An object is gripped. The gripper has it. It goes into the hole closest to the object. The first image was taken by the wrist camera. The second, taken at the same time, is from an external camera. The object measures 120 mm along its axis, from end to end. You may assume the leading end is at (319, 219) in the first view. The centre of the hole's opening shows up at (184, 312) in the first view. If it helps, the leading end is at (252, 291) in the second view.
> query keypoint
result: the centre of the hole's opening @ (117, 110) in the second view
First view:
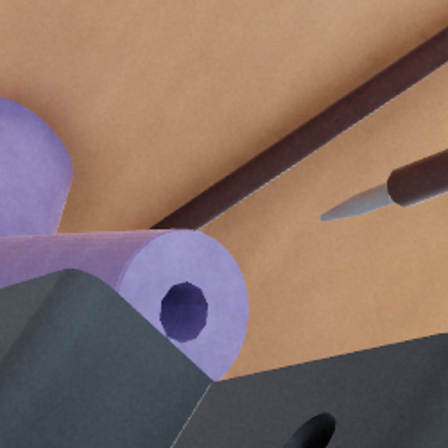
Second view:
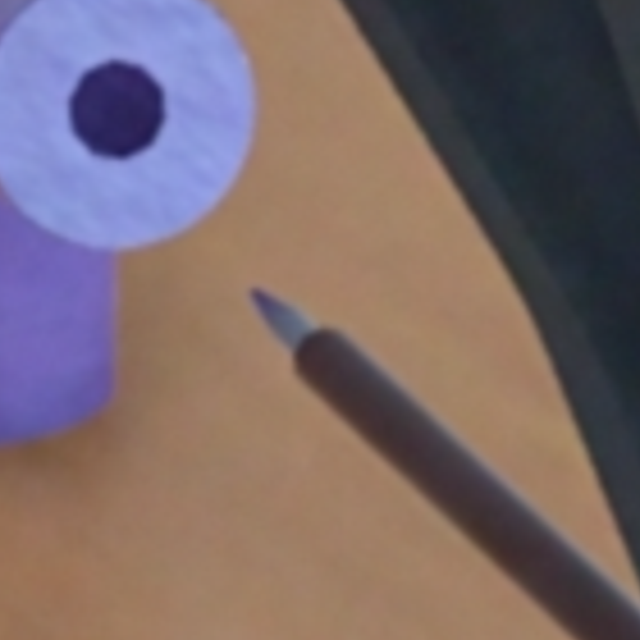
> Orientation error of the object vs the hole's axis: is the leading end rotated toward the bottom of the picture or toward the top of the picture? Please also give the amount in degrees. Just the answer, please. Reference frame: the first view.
13° down

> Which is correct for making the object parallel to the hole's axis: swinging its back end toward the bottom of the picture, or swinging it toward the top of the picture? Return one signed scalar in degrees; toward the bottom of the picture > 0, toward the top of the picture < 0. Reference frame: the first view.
13

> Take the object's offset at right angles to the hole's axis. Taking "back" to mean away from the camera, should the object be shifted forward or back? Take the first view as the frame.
forward

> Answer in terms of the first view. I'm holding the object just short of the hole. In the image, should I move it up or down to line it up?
down

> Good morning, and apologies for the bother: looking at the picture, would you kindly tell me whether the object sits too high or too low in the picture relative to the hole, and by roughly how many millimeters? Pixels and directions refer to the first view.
Too high, by 9 mm
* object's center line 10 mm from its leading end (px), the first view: (388, 193)
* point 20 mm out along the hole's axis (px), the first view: (308, 312)
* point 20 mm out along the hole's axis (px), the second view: (185, 154)
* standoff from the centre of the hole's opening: 18 mm
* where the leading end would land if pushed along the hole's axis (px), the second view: (190, 247)
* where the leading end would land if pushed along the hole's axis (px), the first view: (211, 223)
